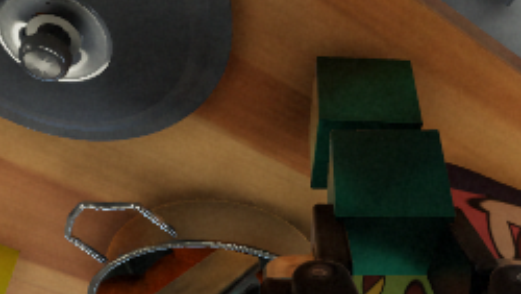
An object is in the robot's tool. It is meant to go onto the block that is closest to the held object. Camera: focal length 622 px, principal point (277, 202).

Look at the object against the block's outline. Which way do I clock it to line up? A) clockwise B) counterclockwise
A

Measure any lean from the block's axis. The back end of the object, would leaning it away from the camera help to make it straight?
No

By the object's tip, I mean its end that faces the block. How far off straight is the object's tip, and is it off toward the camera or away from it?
3.9°, toward the camera

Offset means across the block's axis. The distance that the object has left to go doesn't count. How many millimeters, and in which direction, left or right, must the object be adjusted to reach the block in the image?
4.3 mm, left
